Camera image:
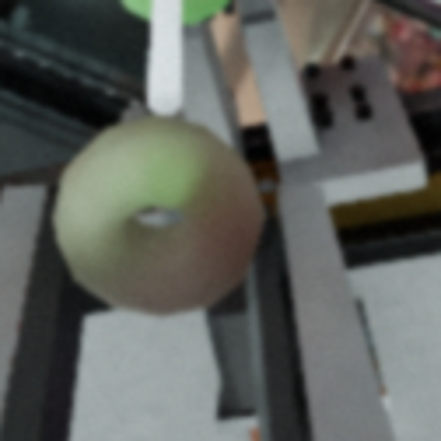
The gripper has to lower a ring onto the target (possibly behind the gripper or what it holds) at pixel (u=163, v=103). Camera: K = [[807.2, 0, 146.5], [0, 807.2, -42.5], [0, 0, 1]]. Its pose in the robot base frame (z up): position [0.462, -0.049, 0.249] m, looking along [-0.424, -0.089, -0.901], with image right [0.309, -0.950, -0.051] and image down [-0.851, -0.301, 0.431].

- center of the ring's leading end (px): (160, 189)
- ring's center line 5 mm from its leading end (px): (158, 225)
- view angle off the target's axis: 36 deg
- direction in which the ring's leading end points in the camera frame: [0.05, -0.36, 0.93]
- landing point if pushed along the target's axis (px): (160, 172)
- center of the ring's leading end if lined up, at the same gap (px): (162, 119)

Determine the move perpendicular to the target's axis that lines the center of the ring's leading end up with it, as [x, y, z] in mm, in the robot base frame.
[7.6, 2.3, 0.0]

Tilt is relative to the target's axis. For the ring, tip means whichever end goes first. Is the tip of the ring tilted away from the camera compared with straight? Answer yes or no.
yes

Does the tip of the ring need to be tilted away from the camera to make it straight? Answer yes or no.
no

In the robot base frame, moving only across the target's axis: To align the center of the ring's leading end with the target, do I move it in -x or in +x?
+x

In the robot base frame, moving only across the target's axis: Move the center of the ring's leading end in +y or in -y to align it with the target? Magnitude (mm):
+y, 2.3 mm

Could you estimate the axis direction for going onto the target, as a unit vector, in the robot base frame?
[0.00, 0.00, -1.00]

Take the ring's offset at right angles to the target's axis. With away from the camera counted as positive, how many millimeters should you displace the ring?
-7.9 mm

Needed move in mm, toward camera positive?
7.9 mm
